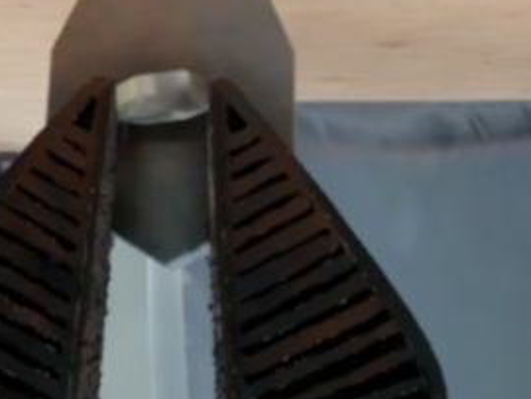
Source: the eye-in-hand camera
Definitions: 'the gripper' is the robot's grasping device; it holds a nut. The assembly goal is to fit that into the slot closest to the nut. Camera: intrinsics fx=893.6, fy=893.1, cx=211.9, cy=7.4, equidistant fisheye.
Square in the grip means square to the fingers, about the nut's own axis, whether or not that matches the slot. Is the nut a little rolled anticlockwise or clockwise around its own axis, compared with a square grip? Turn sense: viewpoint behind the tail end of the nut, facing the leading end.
anticlockwise
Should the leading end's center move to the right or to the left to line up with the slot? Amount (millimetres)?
right, 0.3 mm
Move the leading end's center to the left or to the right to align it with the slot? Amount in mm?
right, 0.3 mm
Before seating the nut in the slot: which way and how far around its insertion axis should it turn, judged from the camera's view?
clockwise 9°
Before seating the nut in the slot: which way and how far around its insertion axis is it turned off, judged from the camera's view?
counterclockwise 9°
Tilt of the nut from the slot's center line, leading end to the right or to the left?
left
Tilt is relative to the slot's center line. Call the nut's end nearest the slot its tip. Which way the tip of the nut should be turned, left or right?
It should be turned to the right.
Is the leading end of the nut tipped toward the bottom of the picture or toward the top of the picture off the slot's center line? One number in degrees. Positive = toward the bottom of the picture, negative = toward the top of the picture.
-3
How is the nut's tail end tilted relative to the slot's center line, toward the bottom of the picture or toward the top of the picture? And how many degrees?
down, 3°
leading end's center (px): (162, 105)
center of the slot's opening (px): (169, 120)
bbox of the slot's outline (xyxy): [121, 98, 216, 142]
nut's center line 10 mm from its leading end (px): (161, 92)
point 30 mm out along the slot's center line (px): (150, 68)
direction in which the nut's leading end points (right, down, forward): [-0.03, 0.29, 0.96]
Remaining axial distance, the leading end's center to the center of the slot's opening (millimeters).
Can't tell exactly from nearly end-on: probably 3 to 19 mm. A look from the side would settle it.
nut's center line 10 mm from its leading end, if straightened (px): (156, 88)
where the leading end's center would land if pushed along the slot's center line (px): (167, 118)
